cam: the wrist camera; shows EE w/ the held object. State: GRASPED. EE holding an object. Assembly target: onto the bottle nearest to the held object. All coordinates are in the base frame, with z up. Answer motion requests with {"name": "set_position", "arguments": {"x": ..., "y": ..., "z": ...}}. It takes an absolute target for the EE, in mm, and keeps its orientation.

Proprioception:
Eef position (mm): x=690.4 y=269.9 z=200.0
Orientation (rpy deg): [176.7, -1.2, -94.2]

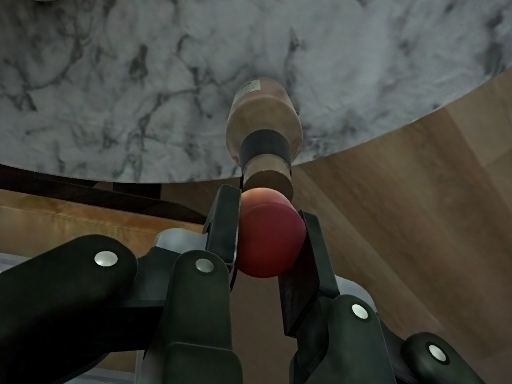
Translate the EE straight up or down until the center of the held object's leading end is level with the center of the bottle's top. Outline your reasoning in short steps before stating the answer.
Now at x=690.4 y=269.9 z=200.0
Move by x=0.0 y=0.0 z=-22.4
x: 690.4 + 0.0 = 690.4
y: 269.9 + 0.0 = 269.9
z: 200.0 - 22.4 = 177.6
So: {"name": "set_position", "arguments": {"x": 690.4, "y": 269.9, "z": 177.6}}
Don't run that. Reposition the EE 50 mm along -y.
{"name": "set_position", "arguments": {"x": 690.4, "y": 219.9, "z": 200.0}}
